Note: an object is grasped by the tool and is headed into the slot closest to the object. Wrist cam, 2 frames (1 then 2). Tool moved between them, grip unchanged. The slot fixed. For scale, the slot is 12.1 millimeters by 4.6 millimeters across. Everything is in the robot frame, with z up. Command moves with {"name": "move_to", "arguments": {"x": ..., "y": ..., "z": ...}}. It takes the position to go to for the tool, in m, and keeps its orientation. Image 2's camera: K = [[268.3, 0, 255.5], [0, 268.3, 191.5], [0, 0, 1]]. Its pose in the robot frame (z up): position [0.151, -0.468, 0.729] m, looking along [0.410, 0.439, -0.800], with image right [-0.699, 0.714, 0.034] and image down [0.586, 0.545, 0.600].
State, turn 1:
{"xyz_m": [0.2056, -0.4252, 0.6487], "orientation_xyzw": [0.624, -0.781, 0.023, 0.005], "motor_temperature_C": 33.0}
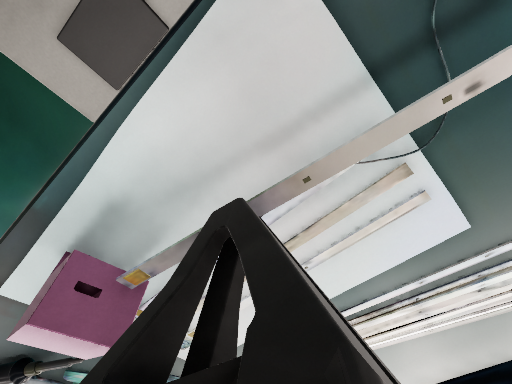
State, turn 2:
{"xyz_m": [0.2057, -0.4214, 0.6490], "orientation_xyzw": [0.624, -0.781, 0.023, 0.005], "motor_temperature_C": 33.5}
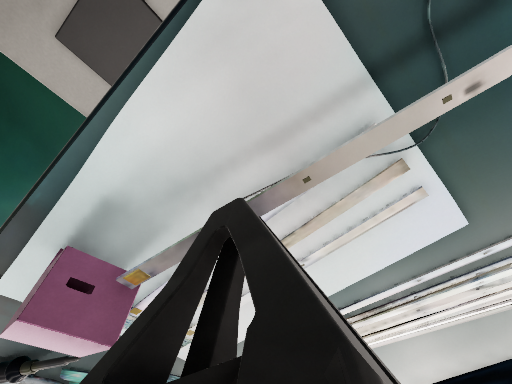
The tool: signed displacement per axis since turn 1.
[0.0001, 0.0038, 0.0003]
